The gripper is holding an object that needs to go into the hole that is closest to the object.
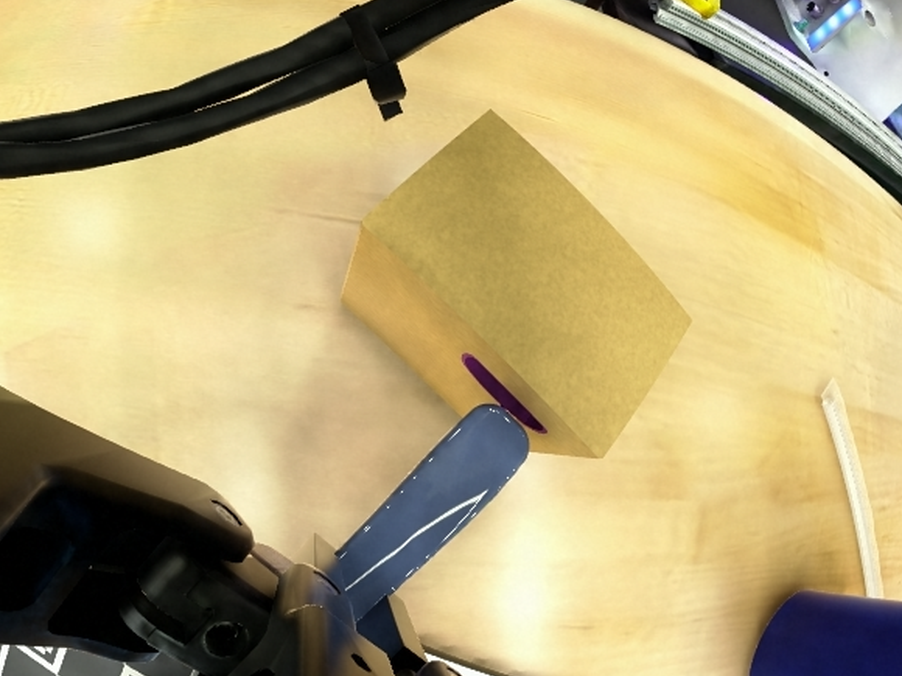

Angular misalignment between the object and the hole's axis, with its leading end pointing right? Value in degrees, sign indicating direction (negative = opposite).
2.5
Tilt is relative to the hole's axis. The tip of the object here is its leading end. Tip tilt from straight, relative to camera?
10.3° toward the camera.
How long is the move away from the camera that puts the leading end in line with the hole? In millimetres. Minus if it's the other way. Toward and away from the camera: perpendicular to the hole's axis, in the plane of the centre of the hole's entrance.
0.2
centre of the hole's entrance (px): (501, 395)
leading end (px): (513, 417)
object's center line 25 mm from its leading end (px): (437, 498)
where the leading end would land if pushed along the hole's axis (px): (519, 410)
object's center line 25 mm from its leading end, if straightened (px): (441, 502)
